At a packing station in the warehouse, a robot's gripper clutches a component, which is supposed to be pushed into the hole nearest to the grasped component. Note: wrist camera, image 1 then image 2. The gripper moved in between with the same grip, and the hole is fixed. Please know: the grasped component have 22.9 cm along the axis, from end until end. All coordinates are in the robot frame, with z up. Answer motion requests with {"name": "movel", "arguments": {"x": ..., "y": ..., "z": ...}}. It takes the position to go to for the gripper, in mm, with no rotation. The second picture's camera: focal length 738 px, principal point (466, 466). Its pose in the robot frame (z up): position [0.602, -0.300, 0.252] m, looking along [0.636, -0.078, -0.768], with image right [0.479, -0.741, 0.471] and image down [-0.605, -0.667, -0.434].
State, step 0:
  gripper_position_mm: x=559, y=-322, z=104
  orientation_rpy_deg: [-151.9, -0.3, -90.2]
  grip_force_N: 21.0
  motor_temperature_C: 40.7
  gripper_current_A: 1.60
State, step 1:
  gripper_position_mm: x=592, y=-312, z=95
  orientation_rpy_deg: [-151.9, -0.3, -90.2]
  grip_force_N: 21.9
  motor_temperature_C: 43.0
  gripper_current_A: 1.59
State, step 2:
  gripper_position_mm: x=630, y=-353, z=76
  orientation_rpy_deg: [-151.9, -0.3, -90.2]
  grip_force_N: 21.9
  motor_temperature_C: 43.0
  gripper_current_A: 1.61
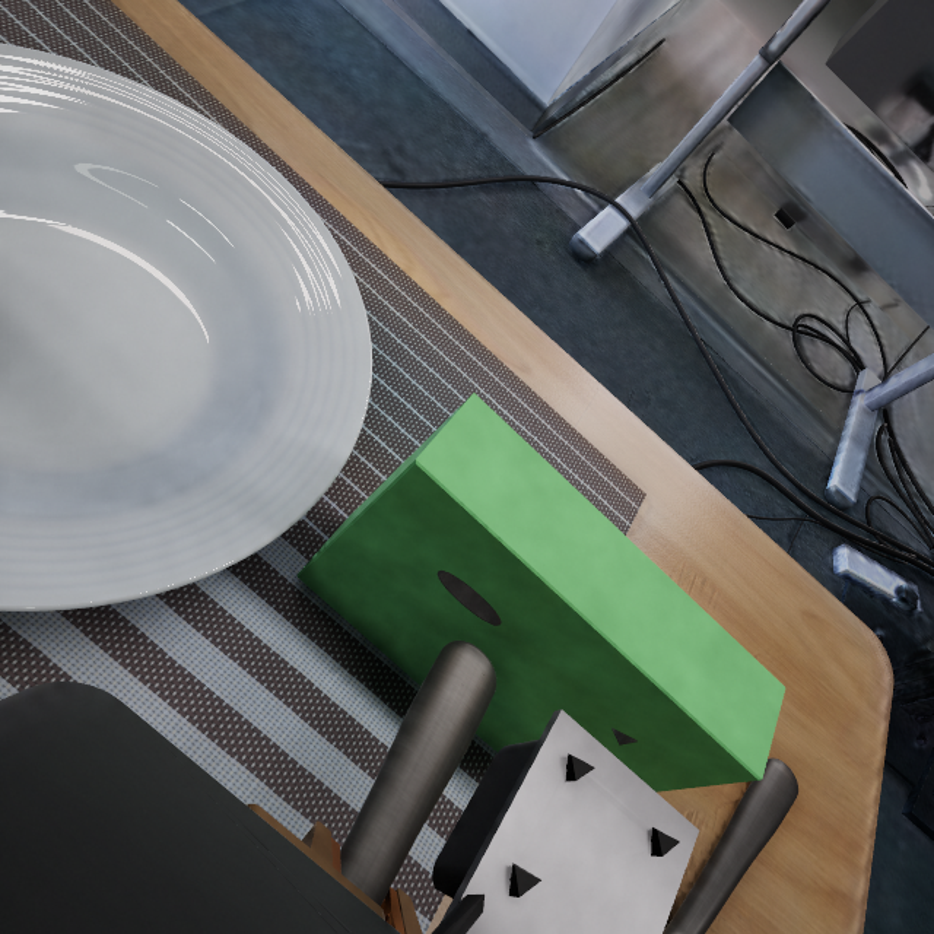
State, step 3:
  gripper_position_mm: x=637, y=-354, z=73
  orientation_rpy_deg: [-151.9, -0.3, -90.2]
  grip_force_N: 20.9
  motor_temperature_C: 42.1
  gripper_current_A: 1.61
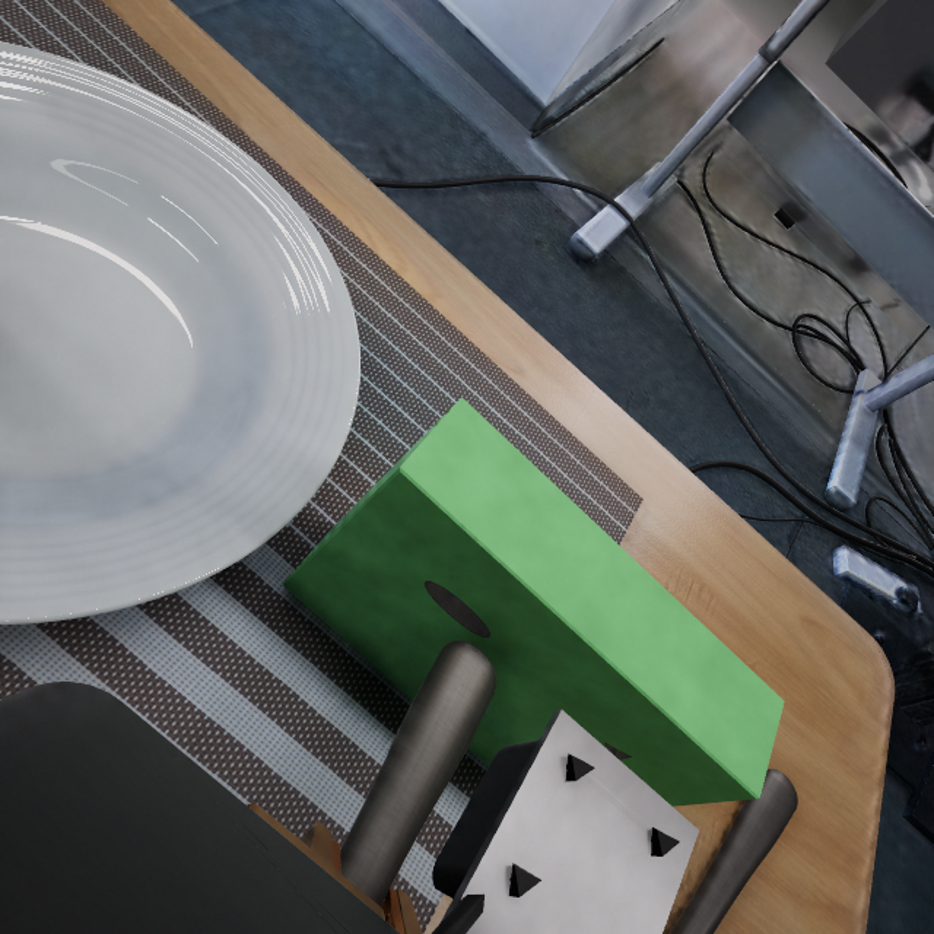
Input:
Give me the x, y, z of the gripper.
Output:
x=637, y=-354, z=73

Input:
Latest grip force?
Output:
20.9 N

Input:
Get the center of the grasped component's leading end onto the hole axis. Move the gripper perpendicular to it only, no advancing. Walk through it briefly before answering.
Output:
Now at x=637, y=-354, z=73
Move by x=0, y=13, z=3
x: 637 + 0 = 637
y: -354 + 13 = -341
z: 73 + 3 = 76
Answer: {"name": "movel", "arguments": {"x": 637, "y": -341, "z": 76}}

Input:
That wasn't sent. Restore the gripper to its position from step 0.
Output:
{"name": "movel", "arguments": {"x": 559, "y": -322, "z": 104}}

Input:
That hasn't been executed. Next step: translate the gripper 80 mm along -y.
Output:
{"name": "movel", "arguments": {"x": 637, "y": -434, "z": 73}}
